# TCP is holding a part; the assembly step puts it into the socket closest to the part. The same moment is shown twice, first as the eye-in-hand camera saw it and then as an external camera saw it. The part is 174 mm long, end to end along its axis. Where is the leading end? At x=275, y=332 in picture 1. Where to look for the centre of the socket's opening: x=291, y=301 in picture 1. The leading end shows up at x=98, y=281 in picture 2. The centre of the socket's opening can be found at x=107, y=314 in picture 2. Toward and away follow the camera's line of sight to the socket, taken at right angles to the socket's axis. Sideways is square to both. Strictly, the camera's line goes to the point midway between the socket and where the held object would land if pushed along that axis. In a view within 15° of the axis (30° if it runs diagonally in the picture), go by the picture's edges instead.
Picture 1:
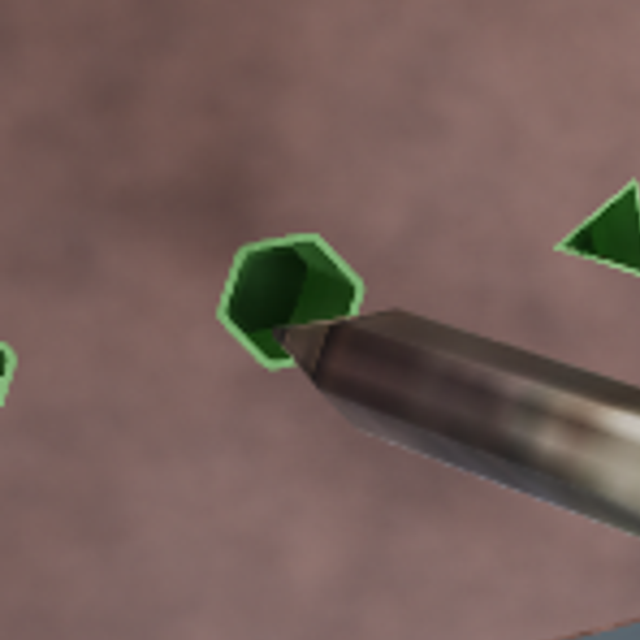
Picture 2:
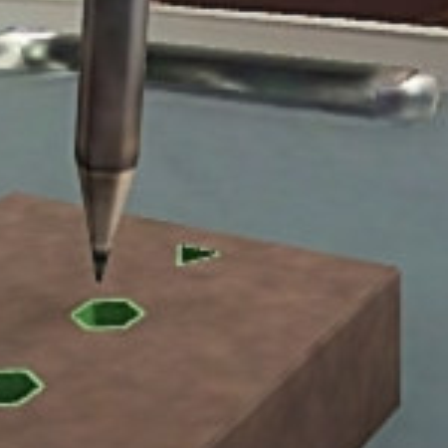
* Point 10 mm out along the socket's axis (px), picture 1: x=336, y=322
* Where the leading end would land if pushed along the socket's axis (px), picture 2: x=100, y=323
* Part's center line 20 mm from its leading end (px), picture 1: x=417, y=383
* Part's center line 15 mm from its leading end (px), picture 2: x=106, y=154
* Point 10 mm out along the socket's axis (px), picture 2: x=103, y=234
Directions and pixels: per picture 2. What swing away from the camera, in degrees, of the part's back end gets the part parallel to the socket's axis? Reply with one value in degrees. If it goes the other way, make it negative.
-4.7
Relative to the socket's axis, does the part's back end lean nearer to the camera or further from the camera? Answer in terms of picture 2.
Further
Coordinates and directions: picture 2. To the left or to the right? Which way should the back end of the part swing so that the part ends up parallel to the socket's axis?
Left
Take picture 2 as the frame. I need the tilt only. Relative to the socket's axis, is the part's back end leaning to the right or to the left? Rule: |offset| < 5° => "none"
Right
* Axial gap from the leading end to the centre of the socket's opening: 5.2 mm
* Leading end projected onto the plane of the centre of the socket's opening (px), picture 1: x=252, y=321
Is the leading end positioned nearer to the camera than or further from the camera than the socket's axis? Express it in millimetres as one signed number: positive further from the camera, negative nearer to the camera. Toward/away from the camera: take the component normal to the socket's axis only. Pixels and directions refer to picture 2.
-2.4
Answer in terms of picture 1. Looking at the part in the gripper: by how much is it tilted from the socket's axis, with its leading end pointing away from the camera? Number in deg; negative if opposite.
-7.1
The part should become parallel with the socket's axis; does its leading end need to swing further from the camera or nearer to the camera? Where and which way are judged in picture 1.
Further
